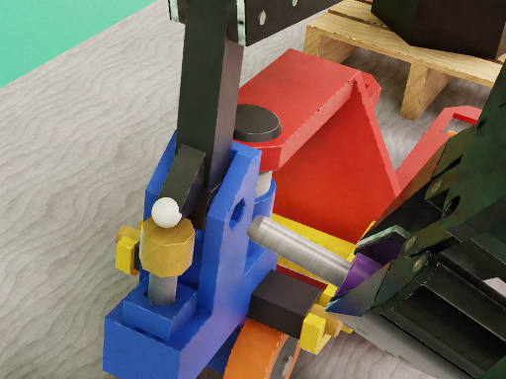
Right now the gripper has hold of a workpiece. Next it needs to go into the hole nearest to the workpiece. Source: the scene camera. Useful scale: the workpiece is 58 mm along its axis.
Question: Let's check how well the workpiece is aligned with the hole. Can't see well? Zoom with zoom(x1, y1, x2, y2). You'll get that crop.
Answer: zoom(150, 130, 340, 320)
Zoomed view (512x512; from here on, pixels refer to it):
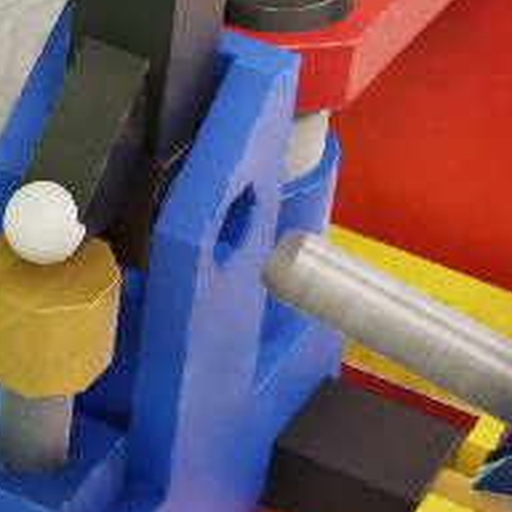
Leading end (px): [272, 254]
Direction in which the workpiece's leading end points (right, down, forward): [-0.88, -0.47, 0.06]
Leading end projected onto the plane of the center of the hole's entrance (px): [221, 234]
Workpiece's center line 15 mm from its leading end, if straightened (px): [400, 307]
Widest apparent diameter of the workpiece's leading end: 68 px
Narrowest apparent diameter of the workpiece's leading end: 3 px

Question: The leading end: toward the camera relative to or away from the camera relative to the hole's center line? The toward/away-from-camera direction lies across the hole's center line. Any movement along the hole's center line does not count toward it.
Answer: Toward

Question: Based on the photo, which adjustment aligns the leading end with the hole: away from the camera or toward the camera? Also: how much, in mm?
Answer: 3.3 mm away
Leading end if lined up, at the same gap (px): [284, 248]
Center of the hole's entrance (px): [234, 228]

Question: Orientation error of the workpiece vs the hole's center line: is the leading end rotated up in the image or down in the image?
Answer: Up

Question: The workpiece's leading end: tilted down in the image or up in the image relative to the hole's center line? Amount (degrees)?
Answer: 6.3° up
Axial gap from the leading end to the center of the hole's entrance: 6.0 mm

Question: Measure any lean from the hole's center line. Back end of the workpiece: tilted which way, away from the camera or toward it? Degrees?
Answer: Away from the camera, 14.6°
